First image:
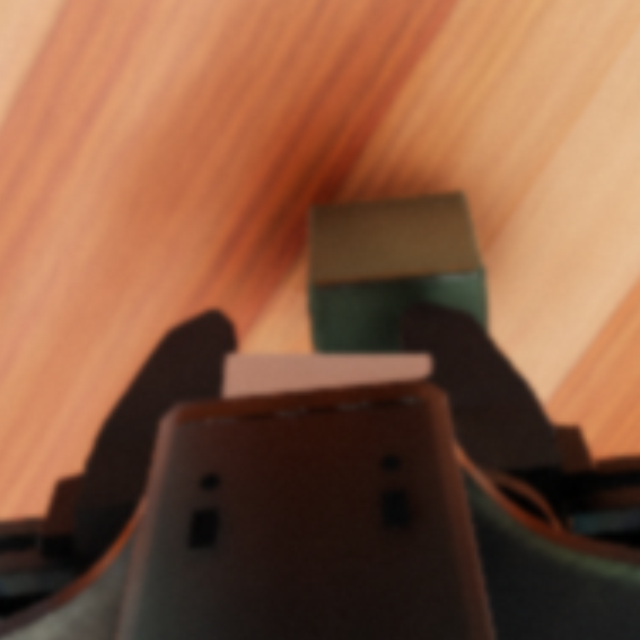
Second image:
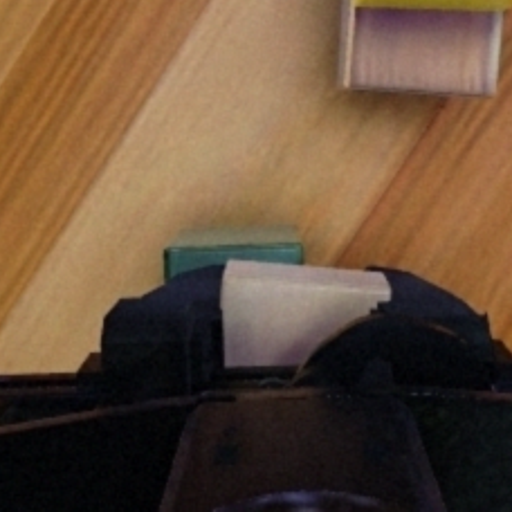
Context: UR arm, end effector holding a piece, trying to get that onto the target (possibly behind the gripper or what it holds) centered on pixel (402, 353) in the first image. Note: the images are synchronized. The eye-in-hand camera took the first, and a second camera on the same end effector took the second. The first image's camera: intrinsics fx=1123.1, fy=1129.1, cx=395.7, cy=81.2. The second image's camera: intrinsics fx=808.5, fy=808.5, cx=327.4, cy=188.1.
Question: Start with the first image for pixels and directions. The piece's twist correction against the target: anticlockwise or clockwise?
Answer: The twist correction is anticlockwise.
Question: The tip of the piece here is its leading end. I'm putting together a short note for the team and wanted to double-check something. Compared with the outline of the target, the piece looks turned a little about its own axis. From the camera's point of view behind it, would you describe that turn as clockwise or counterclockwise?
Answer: Clockwise
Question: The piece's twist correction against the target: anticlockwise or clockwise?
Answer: The twist correction is anticlockwise.
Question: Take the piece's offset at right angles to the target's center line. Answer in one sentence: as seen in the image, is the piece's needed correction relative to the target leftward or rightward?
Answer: Its needed correction is rightward.
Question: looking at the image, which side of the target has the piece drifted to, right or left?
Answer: left
